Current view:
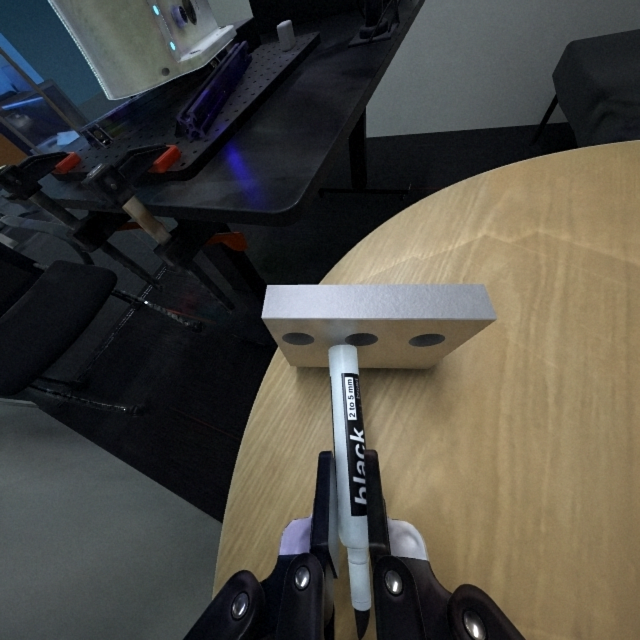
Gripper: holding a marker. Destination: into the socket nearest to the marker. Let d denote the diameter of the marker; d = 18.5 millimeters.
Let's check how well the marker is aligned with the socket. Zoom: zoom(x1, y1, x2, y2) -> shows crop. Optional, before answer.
zoom(250, 300, 430, 480)
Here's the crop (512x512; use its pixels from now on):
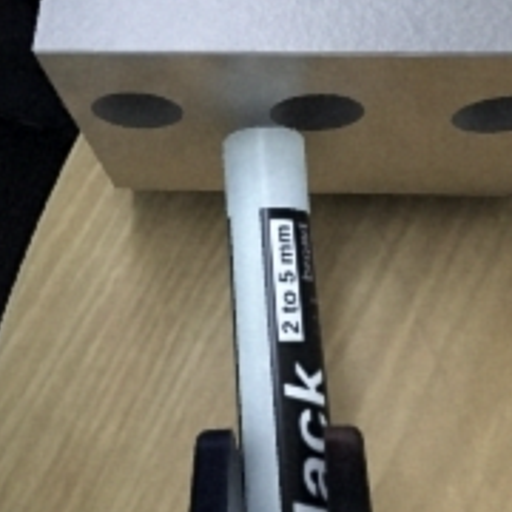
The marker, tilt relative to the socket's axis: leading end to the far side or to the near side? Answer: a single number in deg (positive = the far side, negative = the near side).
0.6
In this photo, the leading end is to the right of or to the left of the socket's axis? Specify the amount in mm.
12.1 mm left
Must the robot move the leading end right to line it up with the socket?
Yes
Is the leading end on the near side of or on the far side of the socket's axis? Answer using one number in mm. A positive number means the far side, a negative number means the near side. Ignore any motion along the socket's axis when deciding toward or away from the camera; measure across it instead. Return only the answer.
6.5
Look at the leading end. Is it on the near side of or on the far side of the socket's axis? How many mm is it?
6.5 mm to the far side
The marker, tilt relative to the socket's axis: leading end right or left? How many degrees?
3.2° left
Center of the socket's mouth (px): [316, 113]
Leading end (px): [262, 140]
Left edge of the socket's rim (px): [269, 114]
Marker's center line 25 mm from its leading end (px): [271, 252]
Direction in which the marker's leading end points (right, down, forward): [-0.02, -0.87, 0.48]
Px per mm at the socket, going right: 4.6
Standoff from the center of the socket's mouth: 3.7 mm
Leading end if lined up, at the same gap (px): [317, 129]
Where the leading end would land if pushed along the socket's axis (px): [262, 125]
